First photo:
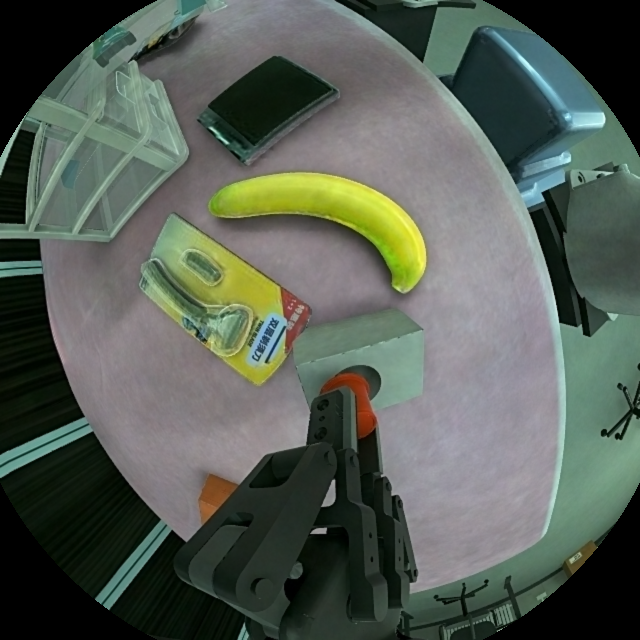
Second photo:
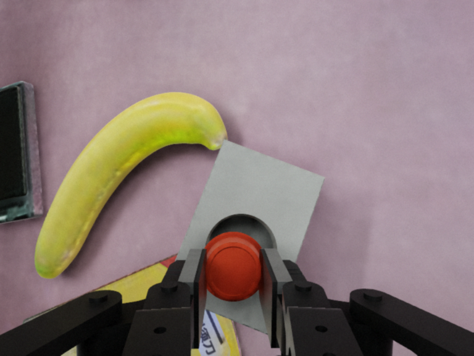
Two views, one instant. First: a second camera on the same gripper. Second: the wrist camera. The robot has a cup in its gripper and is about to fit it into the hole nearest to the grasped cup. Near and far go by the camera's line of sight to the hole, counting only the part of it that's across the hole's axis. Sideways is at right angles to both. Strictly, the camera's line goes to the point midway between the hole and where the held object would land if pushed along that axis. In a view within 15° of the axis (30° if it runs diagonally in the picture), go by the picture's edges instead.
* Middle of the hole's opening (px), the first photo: x=355, y=388
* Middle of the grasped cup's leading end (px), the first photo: x=344, y=393
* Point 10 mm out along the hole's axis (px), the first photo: x=359, y=398
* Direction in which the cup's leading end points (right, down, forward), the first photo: [-0.17, -0.38, 0.91]
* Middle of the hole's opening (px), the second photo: x=241, y=250
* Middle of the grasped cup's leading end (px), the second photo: x=233, y=265
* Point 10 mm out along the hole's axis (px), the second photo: x=241, y=251
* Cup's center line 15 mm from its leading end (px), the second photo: x=233, y=268
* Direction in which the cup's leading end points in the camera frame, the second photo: [-0.02, 0.19, 0.98]
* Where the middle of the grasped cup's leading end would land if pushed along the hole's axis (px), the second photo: x=233, y=265
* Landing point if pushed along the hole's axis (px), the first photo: x=342, y=390
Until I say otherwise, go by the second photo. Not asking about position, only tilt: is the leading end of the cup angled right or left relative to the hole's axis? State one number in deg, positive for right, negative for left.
-0.4
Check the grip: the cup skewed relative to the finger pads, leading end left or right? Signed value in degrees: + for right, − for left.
1.0
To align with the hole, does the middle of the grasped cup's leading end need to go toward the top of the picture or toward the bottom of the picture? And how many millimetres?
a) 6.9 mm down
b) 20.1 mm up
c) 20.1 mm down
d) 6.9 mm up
d
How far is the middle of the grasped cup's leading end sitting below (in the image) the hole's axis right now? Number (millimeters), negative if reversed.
6.9
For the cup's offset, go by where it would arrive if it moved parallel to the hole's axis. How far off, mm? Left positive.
3.8 mm
